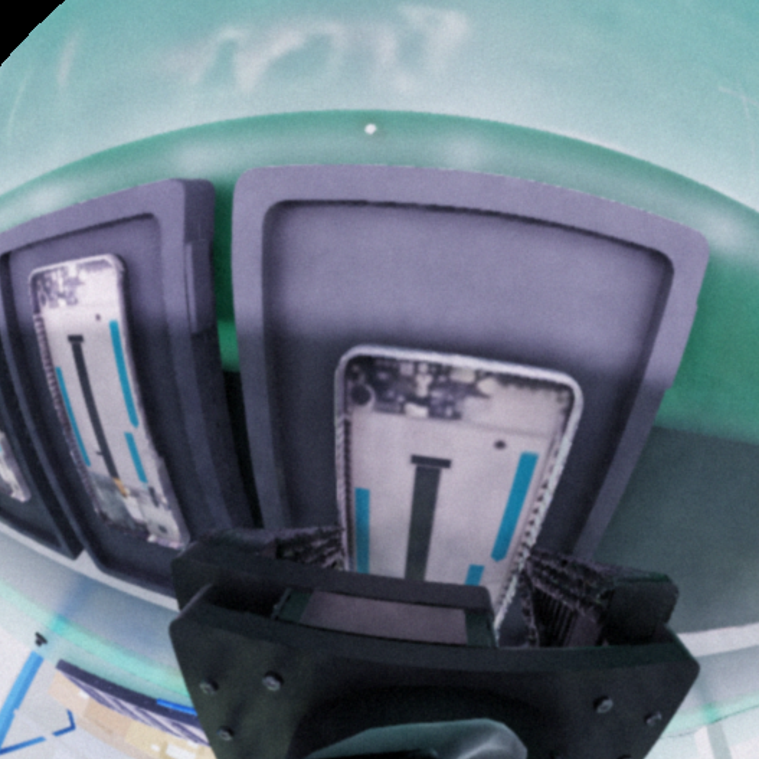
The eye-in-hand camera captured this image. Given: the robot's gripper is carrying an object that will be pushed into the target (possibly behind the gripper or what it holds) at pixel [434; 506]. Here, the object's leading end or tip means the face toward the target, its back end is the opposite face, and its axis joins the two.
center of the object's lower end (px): (434,546)
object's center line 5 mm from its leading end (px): (433,554)
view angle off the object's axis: 47°
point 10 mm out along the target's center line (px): (433,523)
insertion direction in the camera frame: [0.03, -0.52, 0.85]
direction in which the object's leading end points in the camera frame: [0.04, -0.53, 0.85]
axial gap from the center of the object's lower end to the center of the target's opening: 10.8 mm
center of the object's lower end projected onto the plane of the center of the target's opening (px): (435,528)
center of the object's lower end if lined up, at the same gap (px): (433,524)
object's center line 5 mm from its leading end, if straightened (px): (433,554)
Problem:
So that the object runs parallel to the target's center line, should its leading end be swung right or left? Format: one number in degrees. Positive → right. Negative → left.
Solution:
-1
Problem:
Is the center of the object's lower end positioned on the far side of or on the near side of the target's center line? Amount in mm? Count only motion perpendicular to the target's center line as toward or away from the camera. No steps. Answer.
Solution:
12.5 mm to the far side
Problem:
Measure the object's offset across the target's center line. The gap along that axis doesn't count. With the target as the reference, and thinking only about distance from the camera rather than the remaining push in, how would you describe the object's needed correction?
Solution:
Closer to the camera
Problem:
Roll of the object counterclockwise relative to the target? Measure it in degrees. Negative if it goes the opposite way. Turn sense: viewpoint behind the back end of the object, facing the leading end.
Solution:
-1
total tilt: 1°
